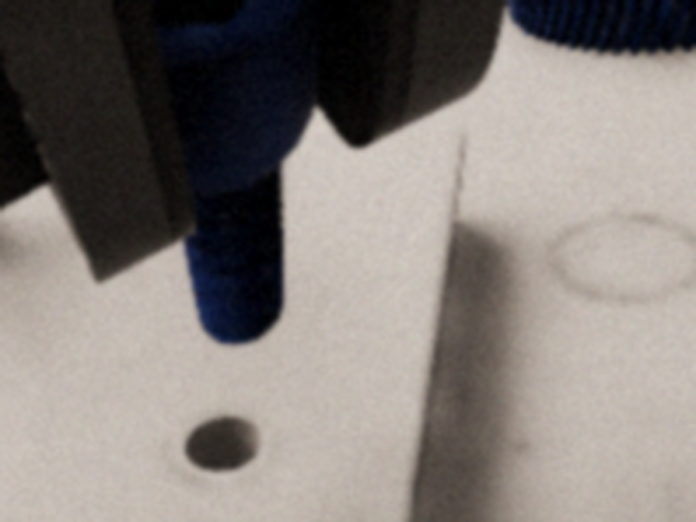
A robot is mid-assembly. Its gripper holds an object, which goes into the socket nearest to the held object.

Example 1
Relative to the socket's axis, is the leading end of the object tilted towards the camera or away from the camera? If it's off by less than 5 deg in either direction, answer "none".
away
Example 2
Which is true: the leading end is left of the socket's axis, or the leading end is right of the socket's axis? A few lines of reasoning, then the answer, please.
Leading end at (240, 308), socket at (223, 442)
Gap along the axis ≈ 16.4 mm
Pushed straight in, it lands at (252, 443)
Its miss has a component of 28.4 px right
Scale that way ≈ 8.61 px/mm
Offset = 28.4 / 8.61 = 3.3 mm
Answer: right
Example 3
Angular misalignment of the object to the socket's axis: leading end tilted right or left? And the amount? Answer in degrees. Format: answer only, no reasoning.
right, 2 deg
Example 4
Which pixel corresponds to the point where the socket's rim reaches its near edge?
(226, 470)
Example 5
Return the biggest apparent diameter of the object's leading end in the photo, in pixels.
88 px
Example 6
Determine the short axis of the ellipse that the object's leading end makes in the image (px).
77 px
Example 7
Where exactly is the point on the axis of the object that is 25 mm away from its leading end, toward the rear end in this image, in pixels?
(209, 29)
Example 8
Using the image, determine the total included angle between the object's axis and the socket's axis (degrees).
23 deg
